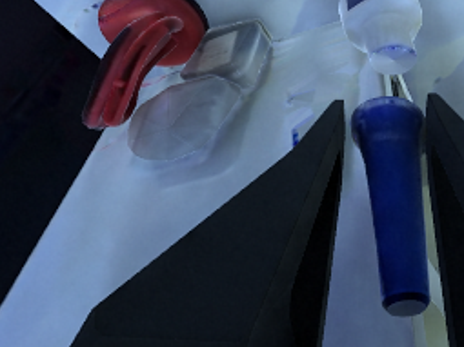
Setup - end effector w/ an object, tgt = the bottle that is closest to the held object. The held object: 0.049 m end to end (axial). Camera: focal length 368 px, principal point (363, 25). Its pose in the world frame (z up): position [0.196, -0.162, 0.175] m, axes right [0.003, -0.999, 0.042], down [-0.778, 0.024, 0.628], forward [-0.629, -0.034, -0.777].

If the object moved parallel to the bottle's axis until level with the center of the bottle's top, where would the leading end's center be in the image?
(379, 53)

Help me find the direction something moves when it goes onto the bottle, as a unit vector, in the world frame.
[0.00, 0.00, -1.00]

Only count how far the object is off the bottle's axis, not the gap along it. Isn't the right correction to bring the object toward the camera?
No

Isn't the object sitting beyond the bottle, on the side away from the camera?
No

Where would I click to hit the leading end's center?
(387, 120)

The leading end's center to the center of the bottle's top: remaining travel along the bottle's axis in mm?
30.0 mm

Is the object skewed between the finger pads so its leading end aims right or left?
Left

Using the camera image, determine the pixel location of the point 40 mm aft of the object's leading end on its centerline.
(403, 261)

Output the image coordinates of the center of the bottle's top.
(393, 60)

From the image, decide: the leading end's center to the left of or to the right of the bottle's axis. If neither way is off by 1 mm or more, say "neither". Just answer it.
Left

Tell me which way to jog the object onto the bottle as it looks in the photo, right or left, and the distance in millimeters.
Right, 4.7 millimeters

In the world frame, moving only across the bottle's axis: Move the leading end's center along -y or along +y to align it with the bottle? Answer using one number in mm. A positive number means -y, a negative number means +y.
5.2

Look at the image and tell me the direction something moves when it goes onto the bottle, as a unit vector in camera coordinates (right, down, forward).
[-0.04, -0.63, 0.78]

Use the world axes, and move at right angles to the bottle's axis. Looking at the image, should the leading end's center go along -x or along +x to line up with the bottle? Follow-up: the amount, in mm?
-x, 3.7 mm

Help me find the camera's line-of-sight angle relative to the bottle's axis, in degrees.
44.9 degrees

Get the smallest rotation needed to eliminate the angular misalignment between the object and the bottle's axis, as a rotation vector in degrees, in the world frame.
[1, -6, 0]

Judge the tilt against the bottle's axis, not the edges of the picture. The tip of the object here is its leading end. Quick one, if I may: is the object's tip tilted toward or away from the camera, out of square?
Away
